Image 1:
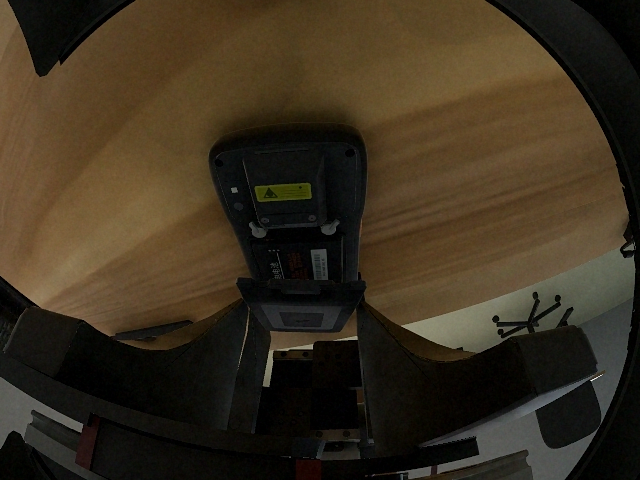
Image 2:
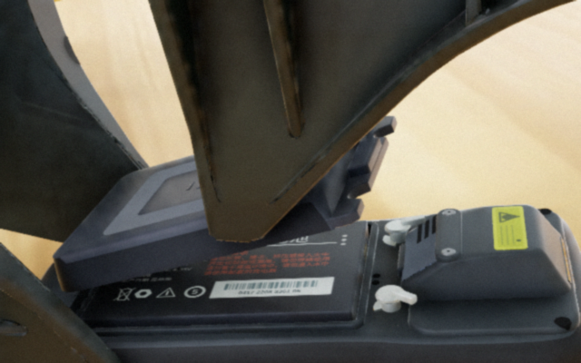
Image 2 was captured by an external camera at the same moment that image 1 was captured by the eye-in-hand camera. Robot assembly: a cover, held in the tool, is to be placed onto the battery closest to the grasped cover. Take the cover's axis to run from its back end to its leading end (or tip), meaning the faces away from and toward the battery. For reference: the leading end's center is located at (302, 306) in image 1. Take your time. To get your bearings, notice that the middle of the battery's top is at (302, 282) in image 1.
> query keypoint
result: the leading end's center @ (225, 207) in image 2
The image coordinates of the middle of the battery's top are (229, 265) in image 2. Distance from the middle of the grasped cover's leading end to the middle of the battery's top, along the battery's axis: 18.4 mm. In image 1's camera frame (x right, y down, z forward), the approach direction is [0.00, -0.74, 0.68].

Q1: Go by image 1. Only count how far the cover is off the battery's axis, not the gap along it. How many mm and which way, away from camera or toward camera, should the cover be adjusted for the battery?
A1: 2.2 mm away from the camera.
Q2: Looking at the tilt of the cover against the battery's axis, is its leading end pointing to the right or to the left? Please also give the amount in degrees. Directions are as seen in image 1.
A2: 1 deg left
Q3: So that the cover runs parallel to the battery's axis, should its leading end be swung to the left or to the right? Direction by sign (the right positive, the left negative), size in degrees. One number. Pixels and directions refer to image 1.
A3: 1
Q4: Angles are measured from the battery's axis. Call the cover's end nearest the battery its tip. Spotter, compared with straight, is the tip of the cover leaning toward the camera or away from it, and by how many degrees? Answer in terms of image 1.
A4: Toward the camera, 14°
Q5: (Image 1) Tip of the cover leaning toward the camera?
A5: Yes
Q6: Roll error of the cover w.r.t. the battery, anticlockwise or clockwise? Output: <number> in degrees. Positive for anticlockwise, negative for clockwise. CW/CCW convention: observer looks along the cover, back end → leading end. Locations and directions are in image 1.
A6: -6
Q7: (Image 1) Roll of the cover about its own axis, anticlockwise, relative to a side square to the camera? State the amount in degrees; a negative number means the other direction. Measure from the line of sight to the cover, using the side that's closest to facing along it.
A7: 1
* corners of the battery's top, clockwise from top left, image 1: (249, 244), (342, 241), (341, 309), (274, 310)
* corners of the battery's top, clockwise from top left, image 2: (130, 230), (367, 216), (352, 308), (75, 319)
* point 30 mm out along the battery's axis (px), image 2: (211, 168)
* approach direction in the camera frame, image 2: [0.14, 0.90, 0.41]
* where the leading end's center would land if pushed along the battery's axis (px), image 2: (236, 267)
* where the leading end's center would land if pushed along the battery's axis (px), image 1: (303, 280)
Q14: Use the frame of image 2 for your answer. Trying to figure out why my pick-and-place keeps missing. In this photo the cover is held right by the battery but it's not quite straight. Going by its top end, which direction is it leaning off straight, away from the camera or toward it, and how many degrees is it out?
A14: Away from the camera, 5°
